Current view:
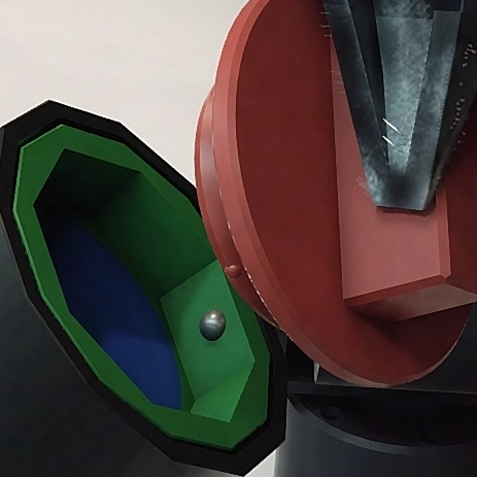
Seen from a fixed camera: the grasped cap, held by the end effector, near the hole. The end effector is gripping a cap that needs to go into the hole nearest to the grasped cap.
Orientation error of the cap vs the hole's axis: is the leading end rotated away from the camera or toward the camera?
away
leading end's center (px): (281, 197)
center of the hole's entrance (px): (146, 284)
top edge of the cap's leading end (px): (226, 60)
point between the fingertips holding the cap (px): (428, 215)
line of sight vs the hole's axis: 61°
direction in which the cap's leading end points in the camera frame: [-0.76, 0.23, 0.61]
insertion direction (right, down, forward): [-0.71, 0.52, 0.48]
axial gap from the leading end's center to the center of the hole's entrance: 25.6 mm
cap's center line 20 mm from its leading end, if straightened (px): (389, 123)
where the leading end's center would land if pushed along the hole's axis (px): (148, 289)
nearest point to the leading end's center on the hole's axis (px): (278, 193)
